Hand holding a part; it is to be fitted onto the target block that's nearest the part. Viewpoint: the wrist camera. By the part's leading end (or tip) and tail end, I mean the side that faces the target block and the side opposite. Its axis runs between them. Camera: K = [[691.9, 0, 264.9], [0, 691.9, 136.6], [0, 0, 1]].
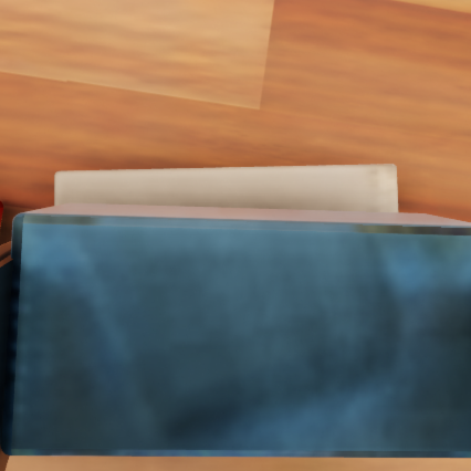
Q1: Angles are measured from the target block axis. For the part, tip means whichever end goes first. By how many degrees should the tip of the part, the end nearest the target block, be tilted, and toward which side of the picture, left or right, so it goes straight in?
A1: 3° to the left

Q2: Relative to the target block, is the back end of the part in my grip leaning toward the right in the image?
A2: No

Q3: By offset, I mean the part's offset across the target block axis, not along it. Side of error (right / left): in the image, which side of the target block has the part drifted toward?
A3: Right

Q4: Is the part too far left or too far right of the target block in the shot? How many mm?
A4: Right, 1.6 mm

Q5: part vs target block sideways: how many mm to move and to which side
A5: 1.6 mm, left

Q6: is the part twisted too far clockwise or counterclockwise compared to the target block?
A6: clockwise

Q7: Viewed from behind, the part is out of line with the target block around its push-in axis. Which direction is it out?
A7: Clockwise

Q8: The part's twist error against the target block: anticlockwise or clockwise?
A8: The twist error is clockwise.

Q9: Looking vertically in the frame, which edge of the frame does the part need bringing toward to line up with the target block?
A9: The top edge

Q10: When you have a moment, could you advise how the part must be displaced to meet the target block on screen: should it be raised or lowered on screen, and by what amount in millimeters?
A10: Raised, 6.7 mm

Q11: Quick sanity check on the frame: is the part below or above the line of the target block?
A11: Below

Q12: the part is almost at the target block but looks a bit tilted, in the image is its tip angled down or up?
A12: its tip is angled up.

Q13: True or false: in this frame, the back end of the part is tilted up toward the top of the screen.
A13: False

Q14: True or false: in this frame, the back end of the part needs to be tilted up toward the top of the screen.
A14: True
